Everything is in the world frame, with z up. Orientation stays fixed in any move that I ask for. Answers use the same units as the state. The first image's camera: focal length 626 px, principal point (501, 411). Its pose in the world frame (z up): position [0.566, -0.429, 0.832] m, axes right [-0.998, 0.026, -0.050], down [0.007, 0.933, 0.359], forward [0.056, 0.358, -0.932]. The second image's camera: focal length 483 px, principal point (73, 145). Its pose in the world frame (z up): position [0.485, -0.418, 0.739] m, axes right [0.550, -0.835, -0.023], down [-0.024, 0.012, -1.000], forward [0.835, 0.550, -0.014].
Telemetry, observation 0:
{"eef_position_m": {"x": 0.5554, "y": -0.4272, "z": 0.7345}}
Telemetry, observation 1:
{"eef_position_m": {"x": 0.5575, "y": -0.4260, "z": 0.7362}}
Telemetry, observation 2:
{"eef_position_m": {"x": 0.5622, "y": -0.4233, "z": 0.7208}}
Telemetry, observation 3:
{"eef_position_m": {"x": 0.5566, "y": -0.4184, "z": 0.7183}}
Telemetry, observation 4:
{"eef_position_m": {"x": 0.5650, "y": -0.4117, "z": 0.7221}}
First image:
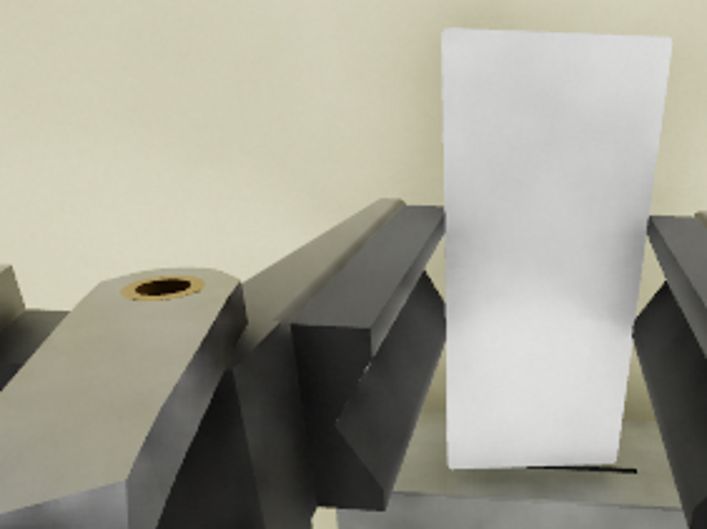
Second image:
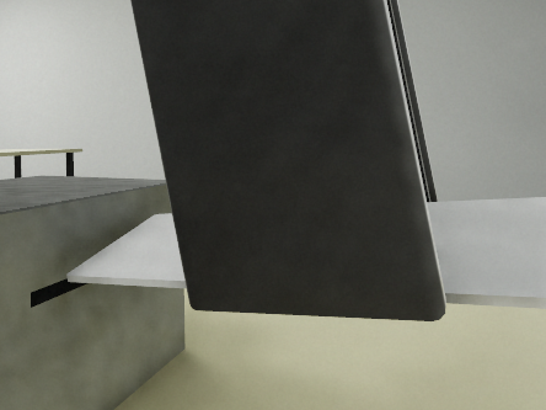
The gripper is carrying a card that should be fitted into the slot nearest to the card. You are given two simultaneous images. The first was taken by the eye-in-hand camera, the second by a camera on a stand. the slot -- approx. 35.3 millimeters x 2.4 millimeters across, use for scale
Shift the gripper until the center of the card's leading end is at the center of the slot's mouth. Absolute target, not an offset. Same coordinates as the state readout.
{"x": 0.5609, "y": -0.4086, "z": 0.7166}
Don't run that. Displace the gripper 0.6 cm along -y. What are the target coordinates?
{"x": 0.5650, "y": -0.4177, "z": 0.7221}
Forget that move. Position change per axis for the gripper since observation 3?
{"x": 0.0084, "y": 0.0067, "z": 0.0038}
